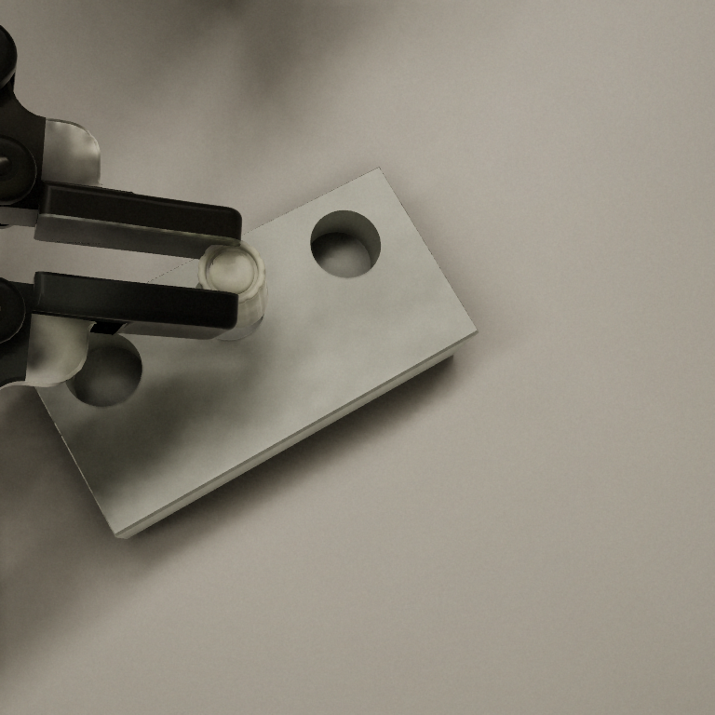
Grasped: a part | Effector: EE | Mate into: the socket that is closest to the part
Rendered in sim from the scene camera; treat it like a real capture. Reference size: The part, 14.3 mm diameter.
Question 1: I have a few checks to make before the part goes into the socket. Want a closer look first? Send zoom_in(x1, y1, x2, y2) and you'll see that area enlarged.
zoom_in(120, 200, 330, 410)
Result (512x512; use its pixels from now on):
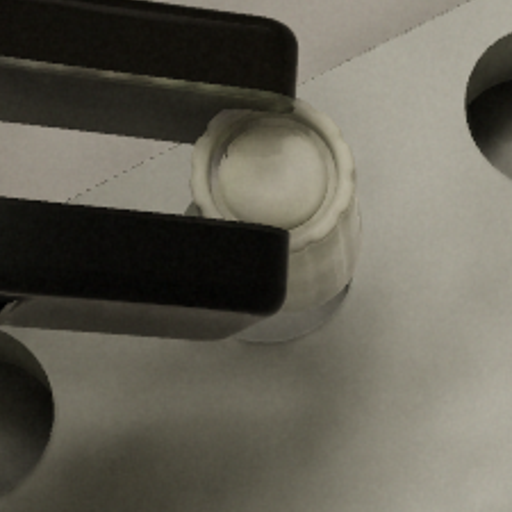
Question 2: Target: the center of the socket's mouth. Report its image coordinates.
[265, 254]
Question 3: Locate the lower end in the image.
[286, 238]
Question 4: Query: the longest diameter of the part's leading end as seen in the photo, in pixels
155 px
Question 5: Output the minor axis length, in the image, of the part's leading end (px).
150 px
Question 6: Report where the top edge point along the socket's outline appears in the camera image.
[267, 167]
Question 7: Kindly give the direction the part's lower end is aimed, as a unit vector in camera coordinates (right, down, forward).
[-0.09, 0.12, 0.99]
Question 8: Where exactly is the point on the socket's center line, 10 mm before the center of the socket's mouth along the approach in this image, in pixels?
[266, 227]
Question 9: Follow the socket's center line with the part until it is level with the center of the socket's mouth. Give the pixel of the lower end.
[282, 293]
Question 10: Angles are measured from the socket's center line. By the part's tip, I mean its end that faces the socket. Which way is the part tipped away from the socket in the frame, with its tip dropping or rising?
rising
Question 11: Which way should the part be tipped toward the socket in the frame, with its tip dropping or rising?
dropping
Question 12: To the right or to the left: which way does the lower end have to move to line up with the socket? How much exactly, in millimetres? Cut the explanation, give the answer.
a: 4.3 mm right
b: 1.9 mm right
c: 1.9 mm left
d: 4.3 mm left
c
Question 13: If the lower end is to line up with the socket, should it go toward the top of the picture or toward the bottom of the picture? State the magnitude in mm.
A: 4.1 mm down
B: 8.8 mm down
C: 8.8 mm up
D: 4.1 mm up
D
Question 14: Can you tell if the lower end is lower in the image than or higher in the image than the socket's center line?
Lower
